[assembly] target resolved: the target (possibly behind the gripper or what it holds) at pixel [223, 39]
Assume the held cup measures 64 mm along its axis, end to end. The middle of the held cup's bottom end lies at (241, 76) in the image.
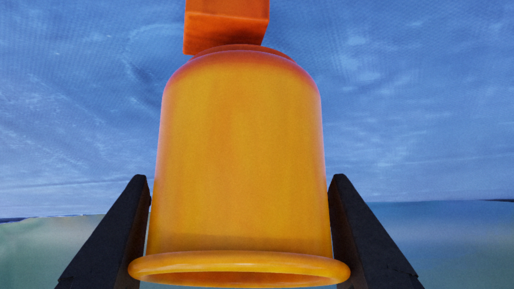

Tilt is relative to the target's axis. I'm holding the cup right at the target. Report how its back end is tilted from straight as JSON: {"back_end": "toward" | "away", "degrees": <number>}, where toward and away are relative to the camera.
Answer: {"back_end": "toward", "degrees": 2}
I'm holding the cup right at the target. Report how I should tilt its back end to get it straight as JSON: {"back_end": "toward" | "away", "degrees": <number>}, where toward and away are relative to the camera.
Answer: {"back_end": "away", "degrees": 2}
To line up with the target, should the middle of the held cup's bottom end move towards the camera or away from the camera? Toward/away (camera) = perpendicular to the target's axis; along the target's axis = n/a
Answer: towards
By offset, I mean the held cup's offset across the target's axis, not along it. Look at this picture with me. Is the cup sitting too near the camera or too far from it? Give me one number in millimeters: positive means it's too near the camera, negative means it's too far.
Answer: -4.2 mm
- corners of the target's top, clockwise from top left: (184, 12), (271, 21), (256, 62), (181, 55)
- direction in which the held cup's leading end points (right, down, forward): [0.02, -0.94, 0.33]
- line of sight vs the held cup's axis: 61°
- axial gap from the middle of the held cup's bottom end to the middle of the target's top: 10.7 mm
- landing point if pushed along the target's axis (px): (242, 47)
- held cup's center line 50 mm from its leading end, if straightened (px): (238, 231)
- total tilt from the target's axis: 2°
